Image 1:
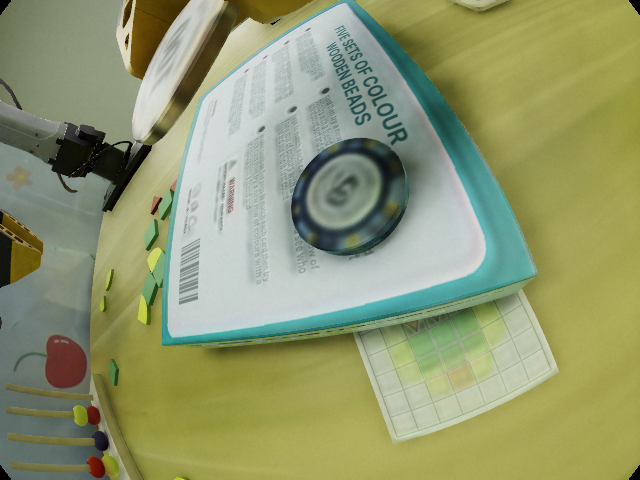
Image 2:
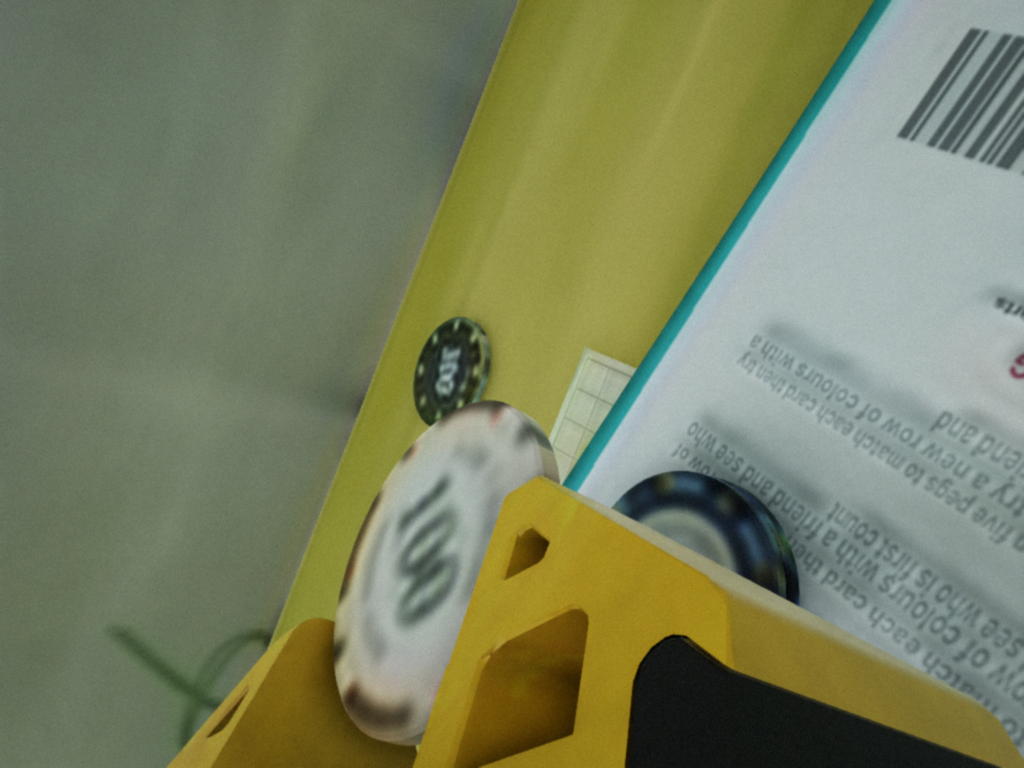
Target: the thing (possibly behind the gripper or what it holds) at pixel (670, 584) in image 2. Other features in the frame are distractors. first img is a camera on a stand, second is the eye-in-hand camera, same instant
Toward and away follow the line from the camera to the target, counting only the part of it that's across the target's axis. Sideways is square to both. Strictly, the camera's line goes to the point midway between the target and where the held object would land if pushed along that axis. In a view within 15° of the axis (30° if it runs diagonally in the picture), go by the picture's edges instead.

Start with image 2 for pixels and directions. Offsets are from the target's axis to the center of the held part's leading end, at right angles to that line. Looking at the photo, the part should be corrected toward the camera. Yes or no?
No
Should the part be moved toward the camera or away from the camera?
away from the camera
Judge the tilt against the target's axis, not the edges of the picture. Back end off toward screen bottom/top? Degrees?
Toward screen top, 13°
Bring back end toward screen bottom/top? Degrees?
Toward screen bottom, 13°
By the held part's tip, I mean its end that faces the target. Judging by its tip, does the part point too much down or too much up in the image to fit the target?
down
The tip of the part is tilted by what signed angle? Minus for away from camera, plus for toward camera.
+6°
